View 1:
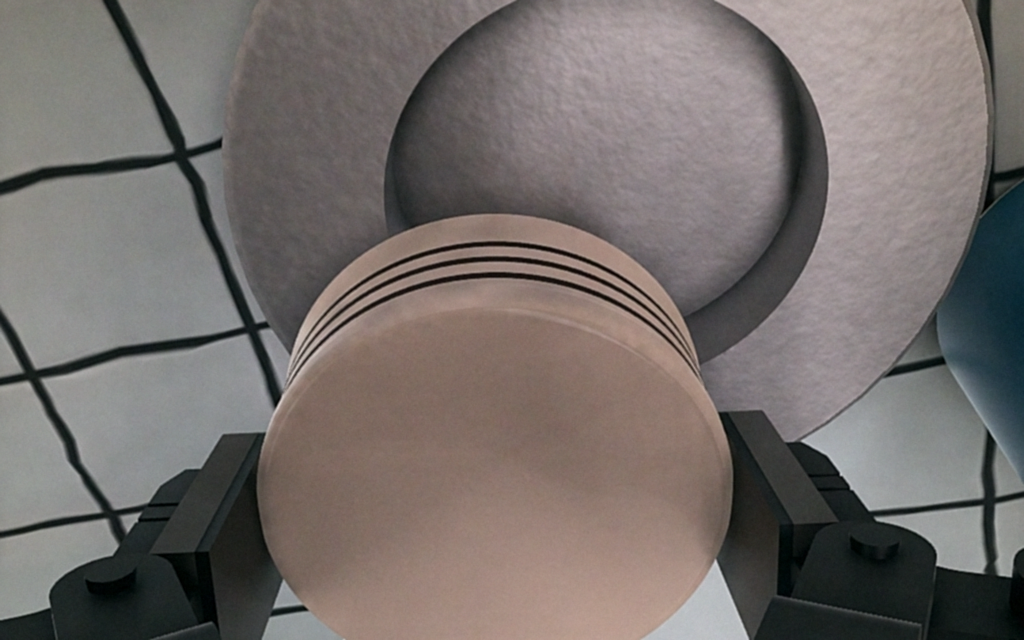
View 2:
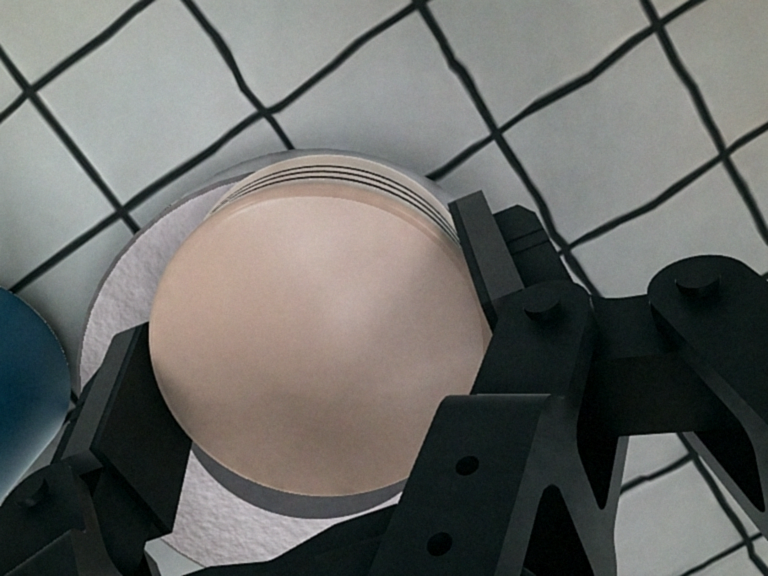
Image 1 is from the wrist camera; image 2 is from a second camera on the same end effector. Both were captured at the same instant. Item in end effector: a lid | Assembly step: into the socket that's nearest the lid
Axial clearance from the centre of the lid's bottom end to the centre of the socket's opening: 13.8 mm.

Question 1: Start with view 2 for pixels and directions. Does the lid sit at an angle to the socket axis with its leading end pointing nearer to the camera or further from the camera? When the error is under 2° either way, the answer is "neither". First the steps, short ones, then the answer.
If it were straight, the lid would be seen about 19° from end-on
It's seen about 22° from end-on
Its tail end leans 22 - 19 = 3° further from the camera, so its leading end points nearer to the camera
=> nearer
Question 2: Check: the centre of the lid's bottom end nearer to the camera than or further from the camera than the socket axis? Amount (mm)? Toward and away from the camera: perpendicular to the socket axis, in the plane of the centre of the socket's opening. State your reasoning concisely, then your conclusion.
View 2: leading end at (331, 300), socket at (312, 402)
View 1: leading end at (494, 403), socket at (605, 205)
Let g be the gap along the axis, d the offset away from view 2's camera, and s the offset to the right in view 2
s ≈ -0.4 mm
In view 2 it looks -22.0 mm out along the axis: 0.46 g + 0.89 d = -22.0
In view 1 it looks 26.6 mm out along the axis: 0.42 g - 0.64 d - 0.64 s = 26.6
Solving: g = 14.0 mm, d = -32.0 mm
=> nearer, 32.0 mm
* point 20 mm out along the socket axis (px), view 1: (616, 266)
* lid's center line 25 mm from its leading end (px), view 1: (496, 505)
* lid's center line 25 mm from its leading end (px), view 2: (321, 350)
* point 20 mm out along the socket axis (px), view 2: (304, 443)
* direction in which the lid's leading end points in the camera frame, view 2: [0.01, -0.36, 0.93]
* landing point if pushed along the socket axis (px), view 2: (335, 281)
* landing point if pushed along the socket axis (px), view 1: (495, 355)
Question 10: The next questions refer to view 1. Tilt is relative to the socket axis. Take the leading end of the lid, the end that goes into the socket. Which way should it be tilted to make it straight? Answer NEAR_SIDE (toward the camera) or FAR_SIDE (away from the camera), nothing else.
NEAR_SIDE
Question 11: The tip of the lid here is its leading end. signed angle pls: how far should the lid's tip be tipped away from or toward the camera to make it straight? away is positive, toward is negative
-2°
